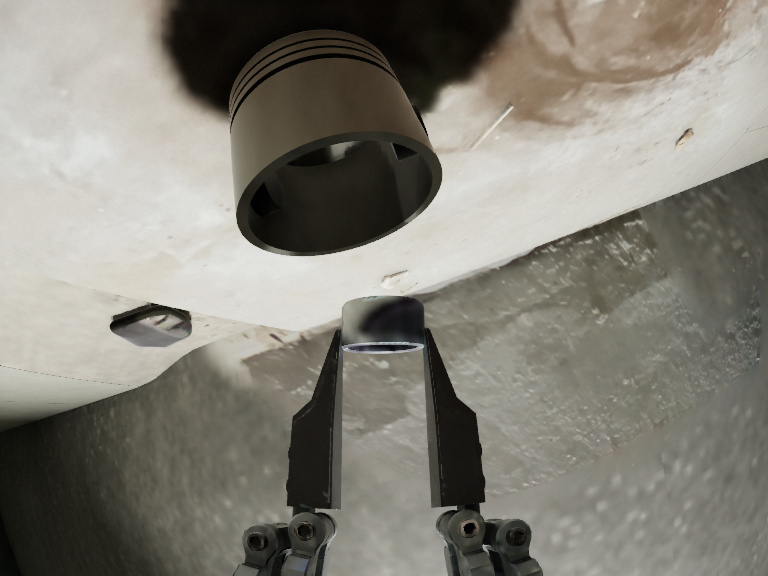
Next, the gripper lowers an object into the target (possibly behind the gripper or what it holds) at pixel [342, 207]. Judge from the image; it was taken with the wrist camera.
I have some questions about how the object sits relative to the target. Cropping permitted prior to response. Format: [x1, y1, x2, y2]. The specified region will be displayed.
[190, 70, 510, 390]
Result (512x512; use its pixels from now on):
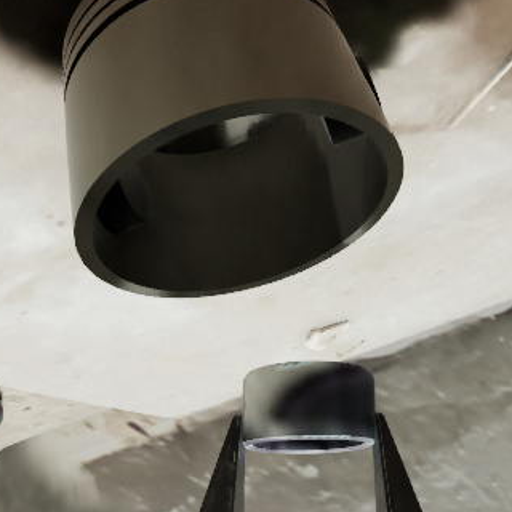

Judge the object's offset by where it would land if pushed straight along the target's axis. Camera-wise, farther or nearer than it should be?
Farther

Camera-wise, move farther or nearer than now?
Nearer

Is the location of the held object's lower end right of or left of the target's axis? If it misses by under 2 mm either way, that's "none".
Right

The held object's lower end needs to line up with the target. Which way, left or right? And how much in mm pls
Left, 3.3 mm

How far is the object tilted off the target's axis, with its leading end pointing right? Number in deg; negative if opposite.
+15.3

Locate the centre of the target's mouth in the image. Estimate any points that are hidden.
(244, 219)

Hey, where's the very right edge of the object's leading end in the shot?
(374, 375)

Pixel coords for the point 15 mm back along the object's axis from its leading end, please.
(310, 443)

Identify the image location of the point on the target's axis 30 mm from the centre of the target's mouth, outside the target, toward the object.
(289, 373)

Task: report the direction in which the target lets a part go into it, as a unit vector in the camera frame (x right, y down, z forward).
[-0.28, -0.92, 0.28]

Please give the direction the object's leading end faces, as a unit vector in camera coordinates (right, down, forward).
[-0.02, -0.96, 0.29]

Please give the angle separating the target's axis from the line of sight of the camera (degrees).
58.7°

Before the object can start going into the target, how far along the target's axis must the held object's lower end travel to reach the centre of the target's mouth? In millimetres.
23.1 mm

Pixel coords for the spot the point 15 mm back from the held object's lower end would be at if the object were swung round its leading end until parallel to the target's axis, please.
(327, 440)

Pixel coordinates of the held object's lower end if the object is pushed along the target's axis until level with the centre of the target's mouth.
(281, 287)
